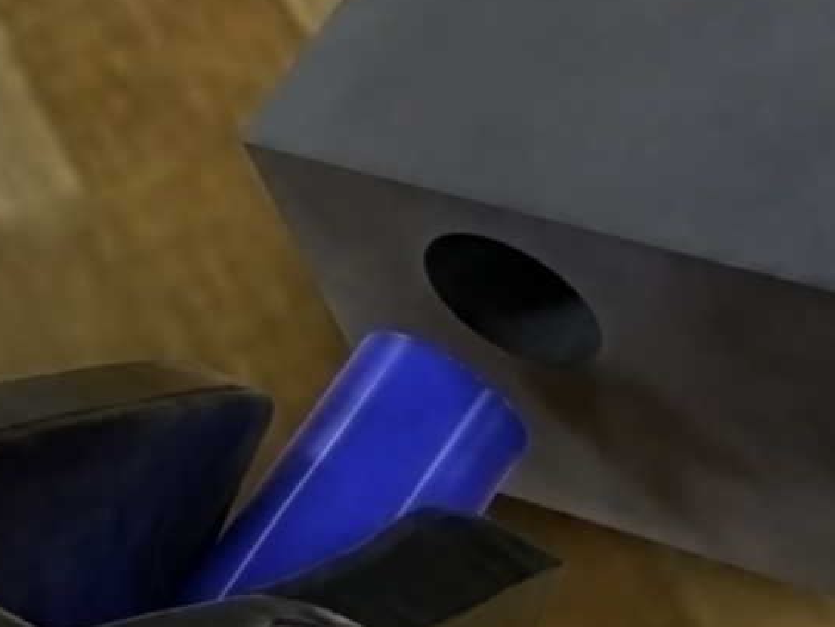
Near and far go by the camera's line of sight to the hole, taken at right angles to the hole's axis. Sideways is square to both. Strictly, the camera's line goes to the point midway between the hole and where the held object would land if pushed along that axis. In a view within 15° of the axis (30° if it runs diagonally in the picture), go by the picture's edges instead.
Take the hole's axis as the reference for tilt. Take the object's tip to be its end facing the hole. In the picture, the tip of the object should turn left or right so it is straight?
left
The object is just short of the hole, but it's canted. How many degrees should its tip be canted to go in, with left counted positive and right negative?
+2°
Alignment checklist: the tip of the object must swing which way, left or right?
left
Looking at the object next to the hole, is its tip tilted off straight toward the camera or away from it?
Its tip is tilted off toward the camera.
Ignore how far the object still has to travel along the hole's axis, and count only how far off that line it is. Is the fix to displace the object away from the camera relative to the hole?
No
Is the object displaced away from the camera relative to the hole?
Yes
